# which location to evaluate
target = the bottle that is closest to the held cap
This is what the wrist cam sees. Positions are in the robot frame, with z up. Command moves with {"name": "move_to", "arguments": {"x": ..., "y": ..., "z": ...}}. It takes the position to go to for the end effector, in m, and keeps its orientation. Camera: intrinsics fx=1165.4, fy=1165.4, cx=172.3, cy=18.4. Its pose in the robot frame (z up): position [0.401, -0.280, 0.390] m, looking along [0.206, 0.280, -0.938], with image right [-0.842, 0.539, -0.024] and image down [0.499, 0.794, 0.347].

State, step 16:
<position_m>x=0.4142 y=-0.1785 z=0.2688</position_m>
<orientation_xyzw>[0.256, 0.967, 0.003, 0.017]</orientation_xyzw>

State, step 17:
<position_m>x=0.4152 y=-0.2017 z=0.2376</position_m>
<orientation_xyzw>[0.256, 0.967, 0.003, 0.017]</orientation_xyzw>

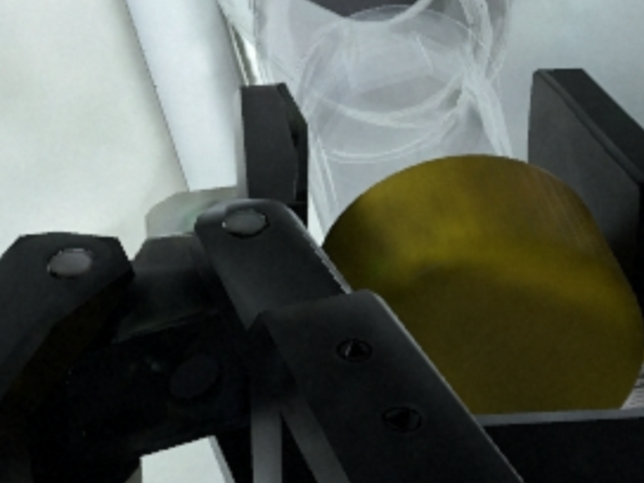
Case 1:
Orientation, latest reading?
[0.256, 0.967, 0.003, 0.017]
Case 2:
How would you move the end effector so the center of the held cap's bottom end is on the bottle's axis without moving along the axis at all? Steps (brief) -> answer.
Now at x=0.4152 y=-0.2017 z=0.2376
Move by x=-0.0002 y=-0.0016 z=0.0000
x: 0.4152 - 0.0002 = 0.4150
y: -0.2017 - 0.0016 = -0.2033
z: 0.2376 + 0.0000 = 0.2376
So: {"name": "move_to", "arguments": {"x": 0.4150, "y": -0.2033, "z": 0.2376}}
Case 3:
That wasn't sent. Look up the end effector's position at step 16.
x=0.4142 y=-0.1785 z=0.2688
